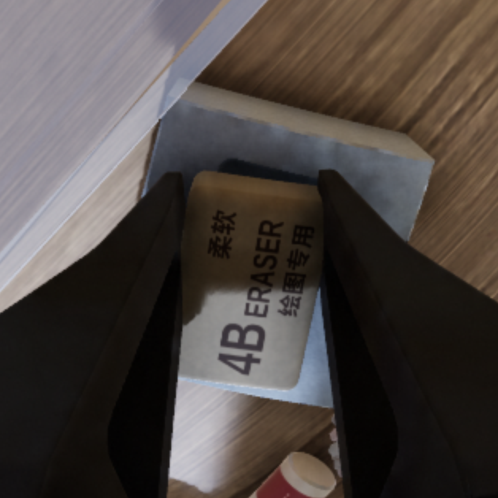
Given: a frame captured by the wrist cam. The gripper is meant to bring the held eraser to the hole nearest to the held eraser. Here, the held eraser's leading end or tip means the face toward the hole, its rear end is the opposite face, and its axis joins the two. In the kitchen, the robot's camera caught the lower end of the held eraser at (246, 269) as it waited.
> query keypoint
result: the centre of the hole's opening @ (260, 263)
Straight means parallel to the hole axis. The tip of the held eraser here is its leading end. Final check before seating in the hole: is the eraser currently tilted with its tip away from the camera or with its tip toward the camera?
It is tilted with its tip 3° away from the camera.
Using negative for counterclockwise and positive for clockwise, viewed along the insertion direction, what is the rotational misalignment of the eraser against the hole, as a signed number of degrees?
-6°
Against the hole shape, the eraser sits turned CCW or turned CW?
CCW
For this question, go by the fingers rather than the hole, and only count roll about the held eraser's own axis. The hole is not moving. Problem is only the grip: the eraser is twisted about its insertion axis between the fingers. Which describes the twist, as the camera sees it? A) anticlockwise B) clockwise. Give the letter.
B
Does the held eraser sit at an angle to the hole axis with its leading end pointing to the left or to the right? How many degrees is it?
right, 1 degree
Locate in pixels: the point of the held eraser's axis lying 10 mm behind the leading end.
(245, 290)
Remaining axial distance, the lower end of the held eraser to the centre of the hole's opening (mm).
2.7 mm
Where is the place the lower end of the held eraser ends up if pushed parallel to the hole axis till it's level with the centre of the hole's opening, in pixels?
(246, 264)
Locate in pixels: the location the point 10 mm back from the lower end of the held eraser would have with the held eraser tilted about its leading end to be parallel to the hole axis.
(246, 292)
